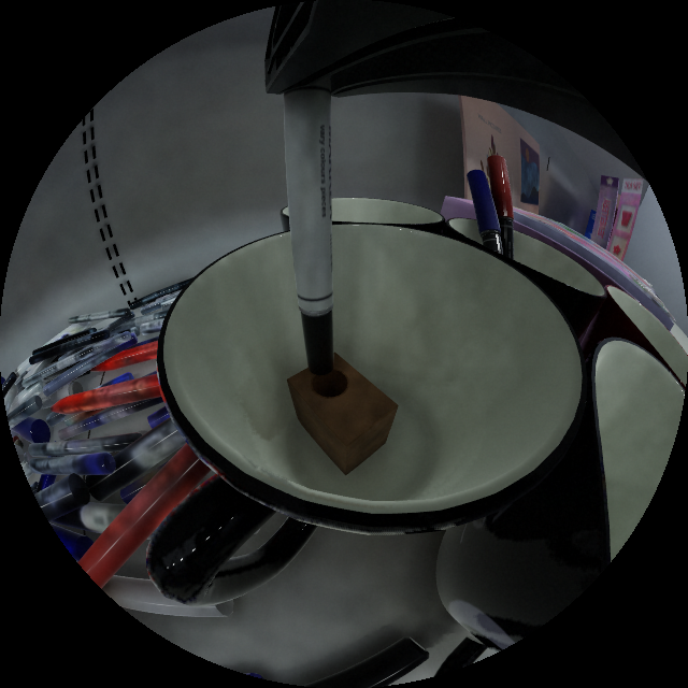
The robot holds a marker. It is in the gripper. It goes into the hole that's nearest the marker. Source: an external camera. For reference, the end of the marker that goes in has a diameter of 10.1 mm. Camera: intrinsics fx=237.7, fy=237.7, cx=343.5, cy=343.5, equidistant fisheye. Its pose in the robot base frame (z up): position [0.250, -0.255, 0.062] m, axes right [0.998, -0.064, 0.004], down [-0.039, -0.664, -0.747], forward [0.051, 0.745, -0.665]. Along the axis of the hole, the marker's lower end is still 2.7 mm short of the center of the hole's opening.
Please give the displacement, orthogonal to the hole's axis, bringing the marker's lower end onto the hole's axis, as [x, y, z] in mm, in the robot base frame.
[3.1, -6.1, 0.0]
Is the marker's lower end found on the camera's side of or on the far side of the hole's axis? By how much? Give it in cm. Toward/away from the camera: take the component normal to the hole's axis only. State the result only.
far side, 0.6 cm
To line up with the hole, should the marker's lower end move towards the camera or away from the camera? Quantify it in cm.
towards, 0.6 cm
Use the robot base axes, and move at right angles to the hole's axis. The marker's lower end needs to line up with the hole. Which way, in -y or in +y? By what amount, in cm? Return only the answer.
-y, 0.6 cm
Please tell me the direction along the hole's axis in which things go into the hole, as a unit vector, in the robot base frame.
[0.00, 0.00, -1.00]
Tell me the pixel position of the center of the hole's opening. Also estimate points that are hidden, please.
[329, 382]
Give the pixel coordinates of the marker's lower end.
[321, 366]
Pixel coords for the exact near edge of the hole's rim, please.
[331, 397]
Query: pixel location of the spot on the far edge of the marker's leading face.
[320, 357]
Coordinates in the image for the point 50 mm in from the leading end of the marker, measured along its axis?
[311, 235]
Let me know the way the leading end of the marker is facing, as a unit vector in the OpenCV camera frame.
[0.00, 0.75, 0.67]
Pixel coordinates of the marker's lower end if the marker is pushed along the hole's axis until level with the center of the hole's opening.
[321, 371]
